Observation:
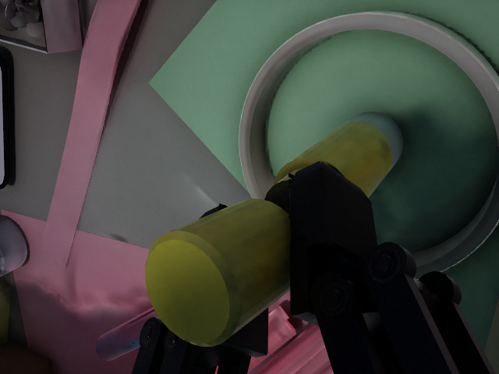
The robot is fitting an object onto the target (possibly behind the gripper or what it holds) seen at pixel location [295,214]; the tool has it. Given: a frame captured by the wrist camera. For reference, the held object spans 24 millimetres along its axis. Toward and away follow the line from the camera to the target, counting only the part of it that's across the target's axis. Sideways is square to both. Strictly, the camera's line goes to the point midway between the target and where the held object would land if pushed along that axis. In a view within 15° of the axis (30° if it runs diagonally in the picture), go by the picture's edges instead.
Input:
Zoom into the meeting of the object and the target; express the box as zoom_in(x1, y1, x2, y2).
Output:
zoom_in(170, 134, 410, 374)
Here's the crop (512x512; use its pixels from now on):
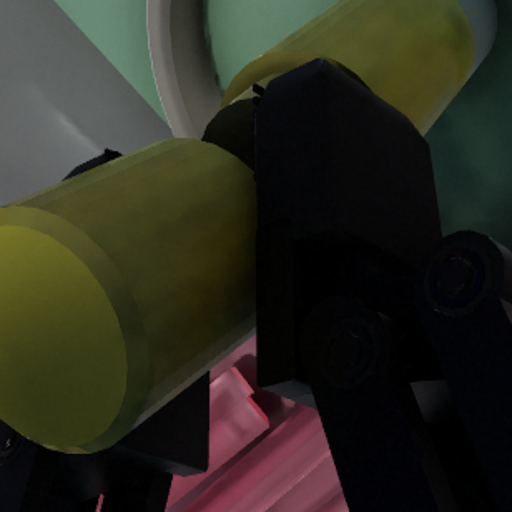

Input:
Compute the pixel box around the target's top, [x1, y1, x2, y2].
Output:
[198, 97, 342, 241]

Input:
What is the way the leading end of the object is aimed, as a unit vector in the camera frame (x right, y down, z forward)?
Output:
[0.55, -0.22, 0.81]

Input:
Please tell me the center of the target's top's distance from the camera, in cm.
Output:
11.4 cm

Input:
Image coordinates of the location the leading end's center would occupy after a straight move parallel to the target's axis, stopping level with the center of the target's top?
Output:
[249, 190]

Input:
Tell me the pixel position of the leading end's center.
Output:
[195, 242]

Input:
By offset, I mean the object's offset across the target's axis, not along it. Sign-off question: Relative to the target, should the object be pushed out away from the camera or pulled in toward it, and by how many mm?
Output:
In toward the camera, 3.3 mm

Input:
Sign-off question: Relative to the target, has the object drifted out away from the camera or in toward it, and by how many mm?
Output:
Out away from the camera, 3.3 mm

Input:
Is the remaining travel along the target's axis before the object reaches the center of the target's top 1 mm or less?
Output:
no

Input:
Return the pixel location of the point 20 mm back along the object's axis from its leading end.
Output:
[64, 318]

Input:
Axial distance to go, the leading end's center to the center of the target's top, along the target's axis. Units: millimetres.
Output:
13.3 mm

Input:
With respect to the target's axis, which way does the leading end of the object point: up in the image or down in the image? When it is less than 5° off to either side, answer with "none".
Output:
down

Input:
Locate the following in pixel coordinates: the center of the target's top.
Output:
[268, 171]

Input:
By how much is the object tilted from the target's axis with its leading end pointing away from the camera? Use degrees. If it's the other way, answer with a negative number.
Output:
0

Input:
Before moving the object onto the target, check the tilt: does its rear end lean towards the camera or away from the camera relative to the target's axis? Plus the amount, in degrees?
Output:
0°
